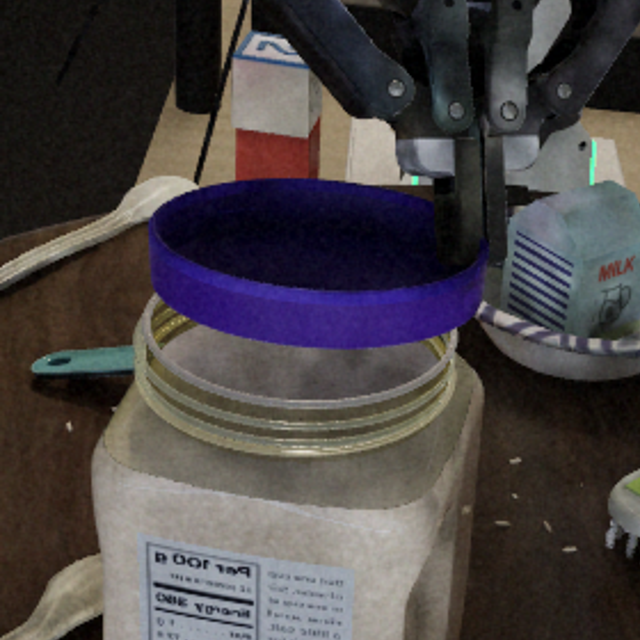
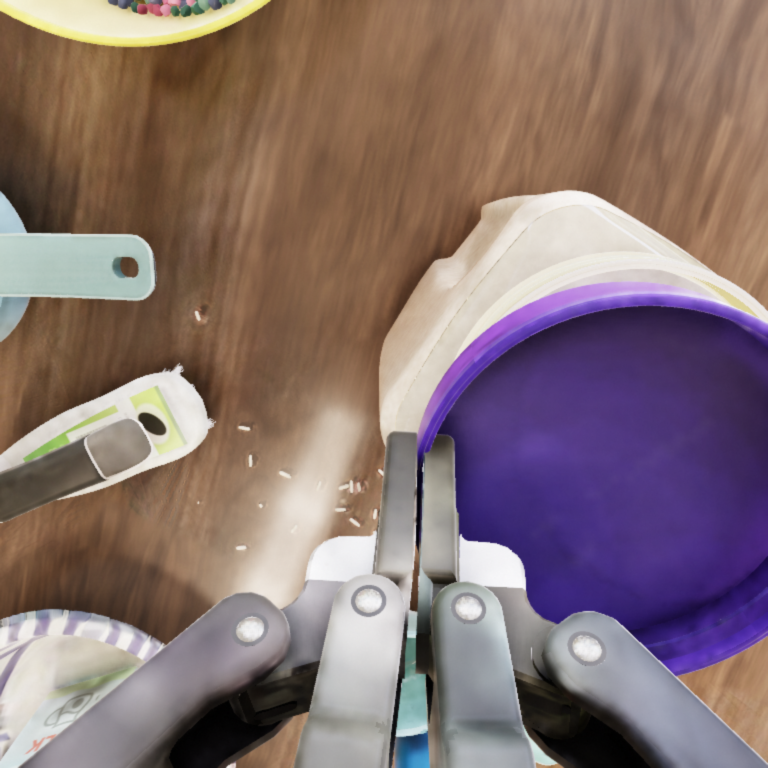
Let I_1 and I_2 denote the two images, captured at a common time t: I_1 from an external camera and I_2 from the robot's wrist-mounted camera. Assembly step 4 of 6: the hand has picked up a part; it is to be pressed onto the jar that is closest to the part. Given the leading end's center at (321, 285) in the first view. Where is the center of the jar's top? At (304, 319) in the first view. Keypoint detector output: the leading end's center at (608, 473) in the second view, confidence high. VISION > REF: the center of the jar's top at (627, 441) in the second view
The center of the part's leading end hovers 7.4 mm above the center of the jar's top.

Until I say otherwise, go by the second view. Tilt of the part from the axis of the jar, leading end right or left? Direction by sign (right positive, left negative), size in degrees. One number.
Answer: 2.3
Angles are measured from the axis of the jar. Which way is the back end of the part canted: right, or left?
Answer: It's canted left.
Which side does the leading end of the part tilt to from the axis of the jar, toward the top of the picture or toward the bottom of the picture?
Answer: up
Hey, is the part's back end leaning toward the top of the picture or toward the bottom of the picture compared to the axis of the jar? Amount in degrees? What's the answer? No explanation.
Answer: 6.3 deg down
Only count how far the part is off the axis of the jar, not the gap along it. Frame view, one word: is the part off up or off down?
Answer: down
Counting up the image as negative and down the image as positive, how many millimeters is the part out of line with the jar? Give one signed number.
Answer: +6 mm
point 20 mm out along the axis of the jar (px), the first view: (306, 258)
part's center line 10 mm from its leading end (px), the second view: (620, 494)
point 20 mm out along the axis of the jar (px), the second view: (660, 471)
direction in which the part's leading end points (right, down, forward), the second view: [0.05, -0.34, 0.94]
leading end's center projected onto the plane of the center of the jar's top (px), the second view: (598, 462)
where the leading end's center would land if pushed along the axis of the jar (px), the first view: (320, 307)
